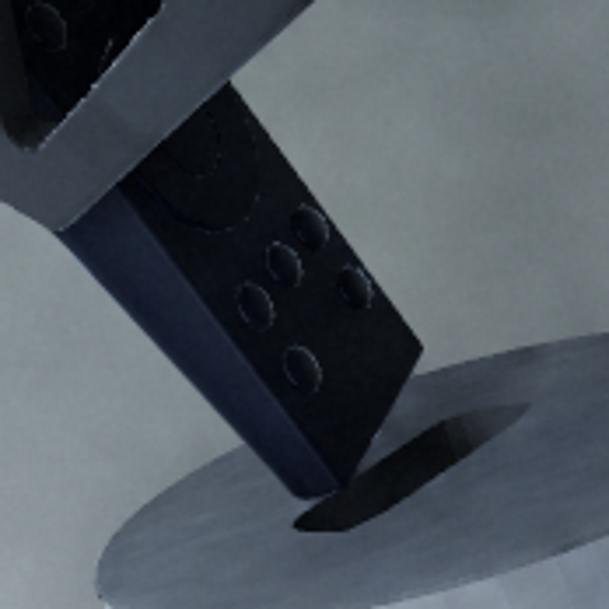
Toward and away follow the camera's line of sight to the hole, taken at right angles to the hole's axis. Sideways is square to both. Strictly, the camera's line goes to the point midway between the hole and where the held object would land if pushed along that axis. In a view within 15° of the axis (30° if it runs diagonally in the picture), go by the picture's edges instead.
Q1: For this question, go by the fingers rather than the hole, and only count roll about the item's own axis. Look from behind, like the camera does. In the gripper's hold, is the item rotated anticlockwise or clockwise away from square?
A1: It's rotated anticlockwise by 19 degrees.
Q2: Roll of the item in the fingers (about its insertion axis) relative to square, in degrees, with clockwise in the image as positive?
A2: -19°
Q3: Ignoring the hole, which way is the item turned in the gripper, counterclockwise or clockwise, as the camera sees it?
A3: It's turned counterclockwise in the gripper.
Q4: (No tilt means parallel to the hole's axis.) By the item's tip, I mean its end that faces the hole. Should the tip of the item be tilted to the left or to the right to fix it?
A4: The tip should be tilted to the left.
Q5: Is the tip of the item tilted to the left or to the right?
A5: The tip is tilted to the right.
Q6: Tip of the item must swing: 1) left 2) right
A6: 1
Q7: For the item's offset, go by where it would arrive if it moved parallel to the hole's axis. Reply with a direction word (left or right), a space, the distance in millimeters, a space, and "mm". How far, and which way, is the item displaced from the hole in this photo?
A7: left 4.0 mm
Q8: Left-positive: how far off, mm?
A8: 4.0 mm
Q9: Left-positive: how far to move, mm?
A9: -4.0 mm
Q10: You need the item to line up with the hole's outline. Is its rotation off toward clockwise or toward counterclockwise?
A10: It's off toward counterclockwise.
